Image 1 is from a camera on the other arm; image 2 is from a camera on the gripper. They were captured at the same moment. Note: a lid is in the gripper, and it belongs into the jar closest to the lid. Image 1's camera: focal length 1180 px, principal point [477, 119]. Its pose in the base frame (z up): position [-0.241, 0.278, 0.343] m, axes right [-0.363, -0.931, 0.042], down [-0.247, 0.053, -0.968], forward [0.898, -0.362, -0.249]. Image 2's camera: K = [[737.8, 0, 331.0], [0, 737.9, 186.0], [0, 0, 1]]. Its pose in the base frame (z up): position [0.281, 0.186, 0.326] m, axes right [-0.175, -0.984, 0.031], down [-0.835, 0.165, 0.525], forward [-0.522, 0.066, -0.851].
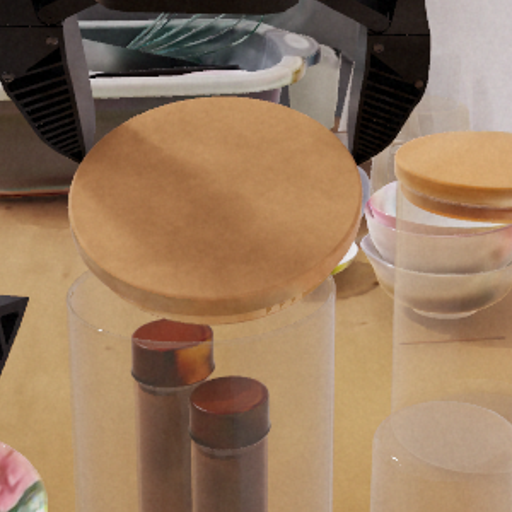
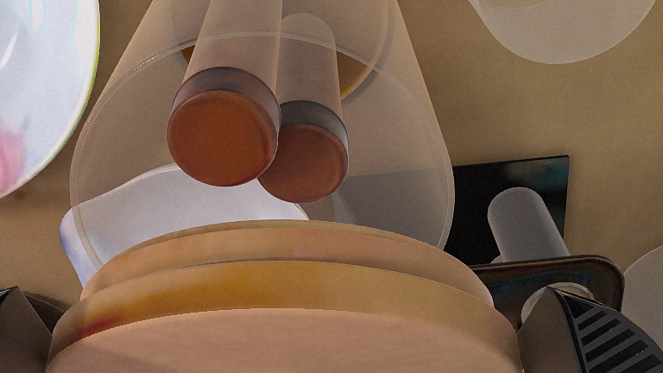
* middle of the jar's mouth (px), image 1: [203, 287]
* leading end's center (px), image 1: [220, 227]
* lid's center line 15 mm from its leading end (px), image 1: [219, 198]
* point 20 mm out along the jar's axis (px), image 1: [203, 237]
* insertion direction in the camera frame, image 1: [-0.04, 0.97, 0.25]
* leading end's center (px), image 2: [289, 312]
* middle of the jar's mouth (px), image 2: [264, 213]
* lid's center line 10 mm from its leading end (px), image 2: [288, 353]
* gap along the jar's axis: 27 mm
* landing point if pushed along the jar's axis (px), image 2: [291, 243]
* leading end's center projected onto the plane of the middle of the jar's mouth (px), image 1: [221, 296]

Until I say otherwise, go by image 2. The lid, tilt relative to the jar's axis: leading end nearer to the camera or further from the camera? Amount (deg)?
nearer, 27°

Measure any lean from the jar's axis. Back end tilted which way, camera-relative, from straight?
Away from the camera.

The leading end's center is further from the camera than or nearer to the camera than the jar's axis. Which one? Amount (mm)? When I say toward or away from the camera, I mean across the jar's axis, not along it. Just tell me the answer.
further, 9 mm

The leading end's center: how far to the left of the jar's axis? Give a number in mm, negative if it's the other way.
-7

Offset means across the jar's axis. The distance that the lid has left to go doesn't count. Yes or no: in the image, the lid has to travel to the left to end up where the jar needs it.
Yes

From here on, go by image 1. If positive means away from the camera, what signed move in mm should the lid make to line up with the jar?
+10 mm

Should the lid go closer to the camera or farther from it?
Farther
